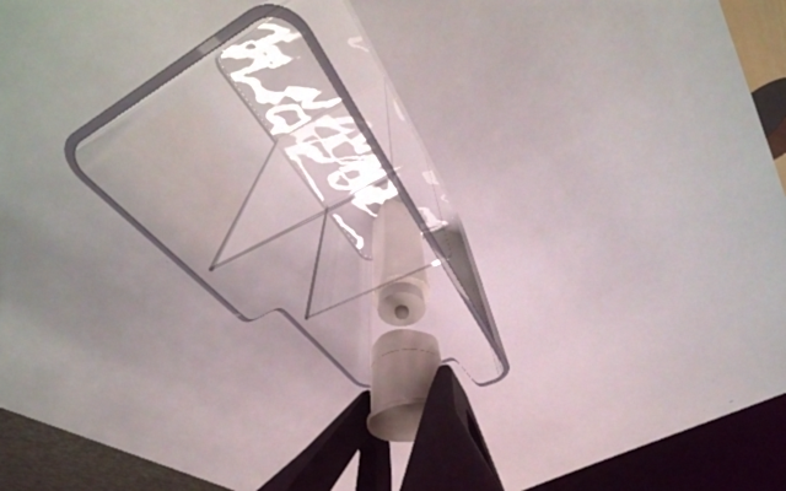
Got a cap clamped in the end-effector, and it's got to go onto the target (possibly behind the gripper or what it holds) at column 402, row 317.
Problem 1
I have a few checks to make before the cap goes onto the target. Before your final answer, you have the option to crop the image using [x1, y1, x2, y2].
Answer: [320, 280, 480, 440]
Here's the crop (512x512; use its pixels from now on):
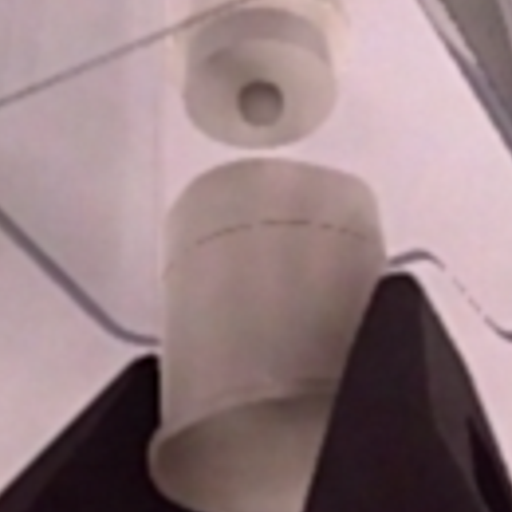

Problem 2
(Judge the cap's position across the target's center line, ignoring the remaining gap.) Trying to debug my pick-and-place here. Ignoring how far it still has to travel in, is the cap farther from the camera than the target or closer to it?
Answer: Closer

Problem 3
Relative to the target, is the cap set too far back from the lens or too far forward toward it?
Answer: Too far forward toward the lens, 3 mm.

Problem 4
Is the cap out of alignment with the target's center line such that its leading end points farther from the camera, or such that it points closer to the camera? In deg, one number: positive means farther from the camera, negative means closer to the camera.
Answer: -5.9

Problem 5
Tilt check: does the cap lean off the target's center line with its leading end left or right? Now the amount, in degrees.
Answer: left, 0.9°

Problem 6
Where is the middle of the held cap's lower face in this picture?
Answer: [268, 222]

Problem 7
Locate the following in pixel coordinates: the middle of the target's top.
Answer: [262, 119]

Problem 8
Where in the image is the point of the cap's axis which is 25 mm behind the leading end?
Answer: [290, 450]

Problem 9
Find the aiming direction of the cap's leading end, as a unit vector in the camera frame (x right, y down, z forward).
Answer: [-0.06, -0.67, 0.74]

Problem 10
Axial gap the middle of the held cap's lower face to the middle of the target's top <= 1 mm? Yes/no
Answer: no

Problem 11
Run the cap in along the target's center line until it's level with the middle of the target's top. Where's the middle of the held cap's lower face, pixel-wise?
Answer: [259, 103]

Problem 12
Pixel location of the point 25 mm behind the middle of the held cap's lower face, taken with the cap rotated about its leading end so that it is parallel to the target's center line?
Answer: [285, 437]
